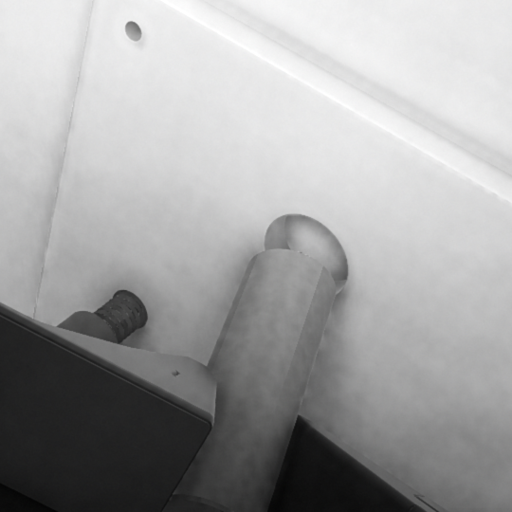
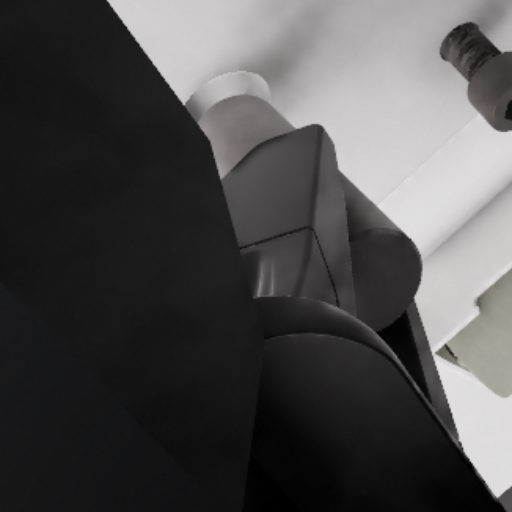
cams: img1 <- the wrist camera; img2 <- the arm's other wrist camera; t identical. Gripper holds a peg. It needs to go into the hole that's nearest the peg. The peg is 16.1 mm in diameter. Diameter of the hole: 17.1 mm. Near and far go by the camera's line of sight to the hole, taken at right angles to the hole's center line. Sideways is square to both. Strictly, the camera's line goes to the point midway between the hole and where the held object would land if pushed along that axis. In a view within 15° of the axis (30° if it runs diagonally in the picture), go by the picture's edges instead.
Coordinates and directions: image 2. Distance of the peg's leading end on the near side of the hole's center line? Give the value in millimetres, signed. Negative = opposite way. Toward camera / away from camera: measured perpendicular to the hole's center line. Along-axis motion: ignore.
1.4
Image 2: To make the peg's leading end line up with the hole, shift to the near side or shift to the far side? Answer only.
Far side
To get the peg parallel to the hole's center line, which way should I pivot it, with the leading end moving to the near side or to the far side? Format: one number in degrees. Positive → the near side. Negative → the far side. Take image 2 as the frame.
20.0
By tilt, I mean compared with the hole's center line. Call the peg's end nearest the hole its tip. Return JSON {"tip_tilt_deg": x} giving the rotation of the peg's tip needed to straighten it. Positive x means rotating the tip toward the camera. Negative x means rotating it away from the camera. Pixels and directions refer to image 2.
{"tip_tilt_deg": 20.0}
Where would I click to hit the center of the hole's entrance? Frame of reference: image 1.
(304, 258)
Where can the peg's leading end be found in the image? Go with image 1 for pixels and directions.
(291, 280)
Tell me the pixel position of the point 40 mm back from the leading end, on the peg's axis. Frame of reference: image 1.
(221, 475)
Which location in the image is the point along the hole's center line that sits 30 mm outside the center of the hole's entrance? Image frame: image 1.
(210, 345)
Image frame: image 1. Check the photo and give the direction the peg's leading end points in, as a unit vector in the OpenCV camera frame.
[0.25, -0.64, 0.73]
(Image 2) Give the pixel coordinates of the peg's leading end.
(236, 138)
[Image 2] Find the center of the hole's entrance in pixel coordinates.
(225, 112)
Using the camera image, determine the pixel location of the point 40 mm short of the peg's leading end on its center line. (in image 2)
(338, 252)
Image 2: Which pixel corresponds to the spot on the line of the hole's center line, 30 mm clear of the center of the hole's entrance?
(308, 233)
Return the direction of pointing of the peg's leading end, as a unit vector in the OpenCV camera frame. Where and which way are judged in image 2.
[-0.39, -0.38, 0.84]
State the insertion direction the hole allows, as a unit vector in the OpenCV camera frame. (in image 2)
[-0.47, -0.64, 0.61]
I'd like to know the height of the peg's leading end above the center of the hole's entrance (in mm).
7.4 mm
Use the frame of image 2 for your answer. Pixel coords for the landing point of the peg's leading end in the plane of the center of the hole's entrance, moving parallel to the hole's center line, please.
(217, 111)
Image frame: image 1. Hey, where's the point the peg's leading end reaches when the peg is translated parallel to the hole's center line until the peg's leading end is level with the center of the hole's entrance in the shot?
(312, 260)
